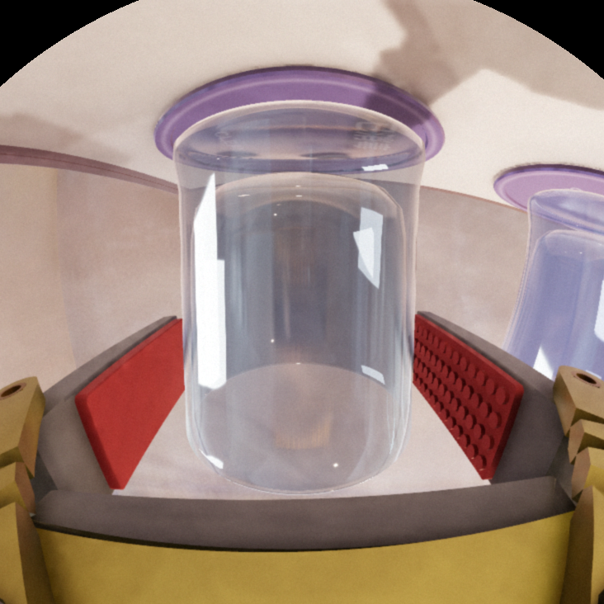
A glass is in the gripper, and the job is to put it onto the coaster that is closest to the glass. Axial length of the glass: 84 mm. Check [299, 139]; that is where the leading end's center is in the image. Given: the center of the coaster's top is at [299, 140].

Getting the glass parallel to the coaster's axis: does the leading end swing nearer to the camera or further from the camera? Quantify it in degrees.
Further, 5.9°

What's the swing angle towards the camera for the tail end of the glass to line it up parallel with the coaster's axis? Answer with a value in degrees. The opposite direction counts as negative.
5.9

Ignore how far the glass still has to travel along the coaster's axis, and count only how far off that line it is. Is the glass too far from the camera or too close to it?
Too close to the camera, by 20.3 mm.

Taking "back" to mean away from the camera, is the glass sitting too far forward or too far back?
too far forward

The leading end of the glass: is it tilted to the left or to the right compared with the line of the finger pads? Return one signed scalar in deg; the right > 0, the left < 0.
0.9

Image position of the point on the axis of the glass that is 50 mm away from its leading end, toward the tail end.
[298, 312]

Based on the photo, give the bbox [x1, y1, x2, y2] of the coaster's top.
[153, 71, 446, 174]

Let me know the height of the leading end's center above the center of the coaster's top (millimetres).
7.4 mm

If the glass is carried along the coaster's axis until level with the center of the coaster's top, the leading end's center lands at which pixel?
[300, 116]
